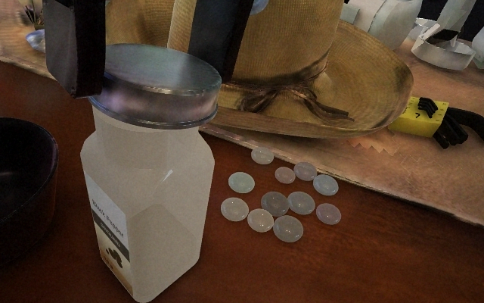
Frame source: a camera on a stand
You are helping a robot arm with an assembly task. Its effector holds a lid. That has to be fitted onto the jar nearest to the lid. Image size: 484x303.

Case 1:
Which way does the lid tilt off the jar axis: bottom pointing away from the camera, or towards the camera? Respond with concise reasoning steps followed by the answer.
If it were straight, the lid would be seen about 59° from end-on
It's seen about 66° from end-on
Its top leans 66 - 59 = 7° away from the camera, so its bottom points towards the camera
Final answer: towards
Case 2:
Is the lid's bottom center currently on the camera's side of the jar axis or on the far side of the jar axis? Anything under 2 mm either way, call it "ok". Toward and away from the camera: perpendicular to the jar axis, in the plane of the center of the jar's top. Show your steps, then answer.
Bottom at (155, 97), jar at (148, 100)
Gap along the axis ≈ 3.7 mm
Pushed straight on, it lands at (155, 106)
Its miss has a component of 5.9 px towards the camera
Scale that way ≈ 1.48 px/mm
Offset = 5.9 / 1.48 = 4.0 mm
Final answer: camera's side
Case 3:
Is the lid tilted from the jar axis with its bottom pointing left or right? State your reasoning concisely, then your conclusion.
Bottom at (155, 97)
10 mm back along its center line: (158, 70)
If it were straight, that would be at (155, 71)
The difference has a component of 3.5 px right
At about 3.14 px/mm, that's 3.5 / 3.14 = 1.1 mm
Its top leans asin(1.1 / 10) = 6° that way, so its bottom points left
Final answer: left
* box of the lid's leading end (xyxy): [86, 73, 217, 130]
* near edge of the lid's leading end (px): (158, 129)
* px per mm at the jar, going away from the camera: 1.4
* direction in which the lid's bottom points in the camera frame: [-0.24, 0.83, 0.51]
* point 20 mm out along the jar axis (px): (146, 47)
